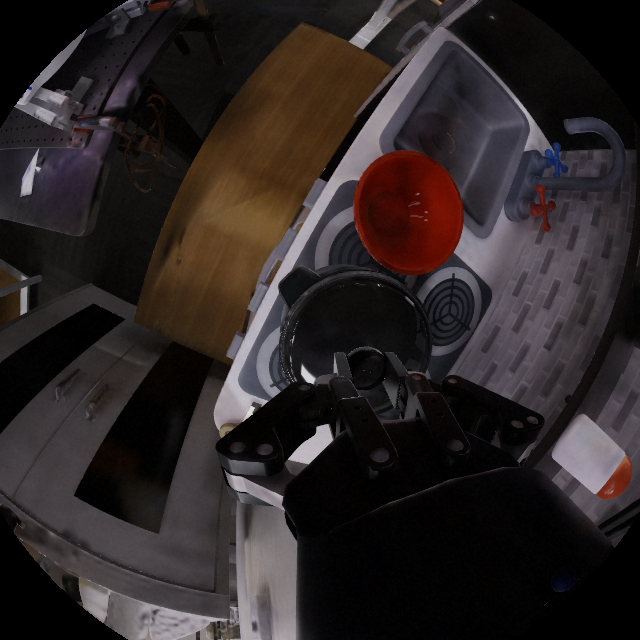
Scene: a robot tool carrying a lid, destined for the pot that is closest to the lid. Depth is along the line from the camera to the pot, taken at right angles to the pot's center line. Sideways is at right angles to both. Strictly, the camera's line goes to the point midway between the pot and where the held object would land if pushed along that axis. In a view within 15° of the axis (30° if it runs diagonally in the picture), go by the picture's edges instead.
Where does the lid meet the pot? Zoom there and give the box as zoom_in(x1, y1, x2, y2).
zoom_in(200, 230, 460, 490)
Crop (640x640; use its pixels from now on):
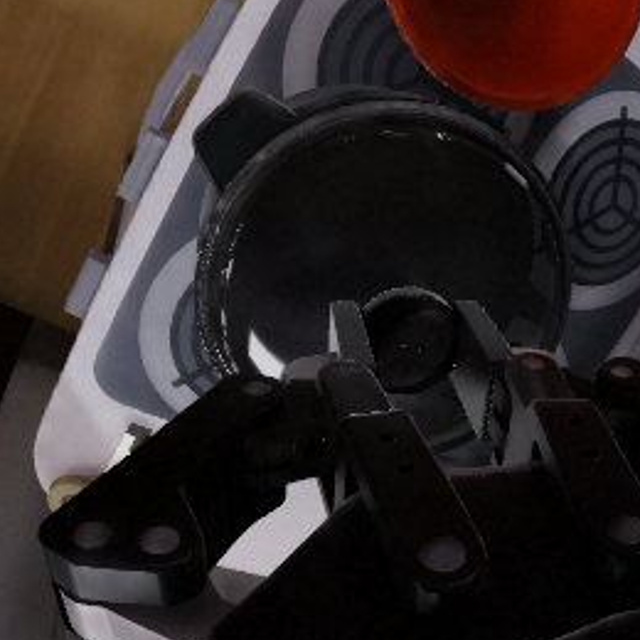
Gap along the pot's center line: 18.9 mm
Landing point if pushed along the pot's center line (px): (372, 272)
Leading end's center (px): (389, 296)

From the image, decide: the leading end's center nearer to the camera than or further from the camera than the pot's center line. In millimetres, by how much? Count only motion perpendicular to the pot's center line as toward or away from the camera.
Nearer, 1.3 mm
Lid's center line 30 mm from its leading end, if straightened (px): (424, 345)
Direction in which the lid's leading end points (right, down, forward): [0.00, -0.26, 0.97]
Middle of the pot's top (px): (374, 274)
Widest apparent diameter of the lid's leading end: 378 px
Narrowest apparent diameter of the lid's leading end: 348 px

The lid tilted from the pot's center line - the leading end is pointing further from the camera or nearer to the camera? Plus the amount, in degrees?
Further, 10 deg
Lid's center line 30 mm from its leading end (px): (405, 338)
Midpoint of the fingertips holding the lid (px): (402, 335)

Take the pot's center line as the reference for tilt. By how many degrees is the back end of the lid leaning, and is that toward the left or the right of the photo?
6°, toward the left.

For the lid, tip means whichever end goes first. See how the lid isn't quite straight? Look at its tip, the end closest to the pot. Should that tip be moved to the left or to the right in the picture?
Left
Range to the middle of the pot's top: 21.5 cm
